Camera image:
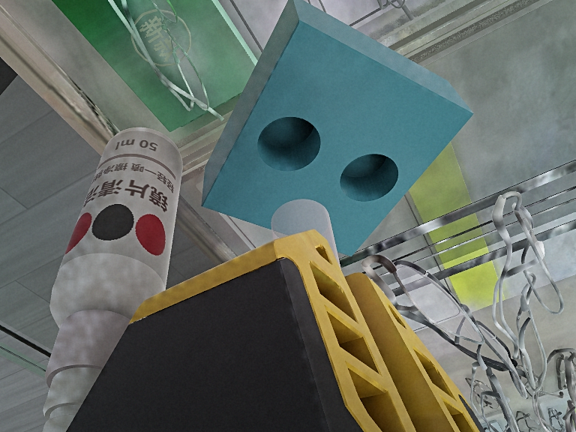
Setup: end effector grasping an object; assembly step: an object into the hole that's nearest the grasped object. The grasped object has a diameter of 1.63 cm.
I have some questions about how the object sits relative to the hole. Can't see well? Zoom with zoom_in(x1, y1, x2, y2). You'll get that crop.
zoom_in(210, 60, 420, 270)
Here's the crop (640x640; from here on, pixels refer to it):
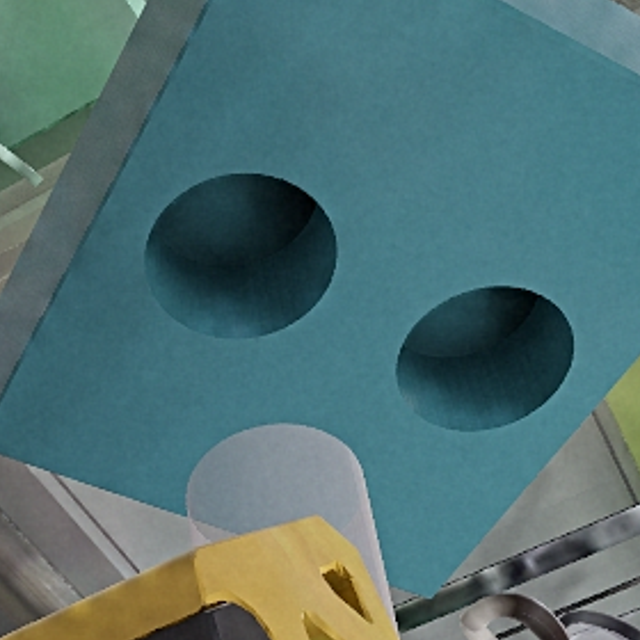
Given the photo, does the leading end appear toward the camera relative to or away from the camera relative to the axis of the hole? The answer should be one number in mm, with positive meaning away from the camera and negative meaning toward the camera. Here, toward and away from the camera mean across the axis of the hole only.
+4.4
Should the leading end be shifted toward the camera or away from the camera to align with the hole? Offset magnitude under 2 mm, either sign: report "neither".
toward
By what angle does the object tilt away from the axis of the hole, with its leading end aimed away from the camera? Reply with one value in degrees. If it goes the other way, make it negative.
0
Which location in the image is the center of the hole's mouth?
(241, 259)
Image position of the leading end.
(275, 493)
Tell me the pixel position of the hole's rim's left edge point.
(145, 275)
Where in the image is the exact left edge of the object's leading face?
(187, 507)
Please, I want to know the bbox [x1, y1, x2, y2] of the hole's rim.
[144, 173, 337, 339]
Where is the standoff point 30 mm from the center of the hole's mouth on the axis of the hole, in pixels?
(268, 438)
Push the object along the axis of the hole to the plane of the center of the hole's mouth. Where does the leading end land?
(244, 294)
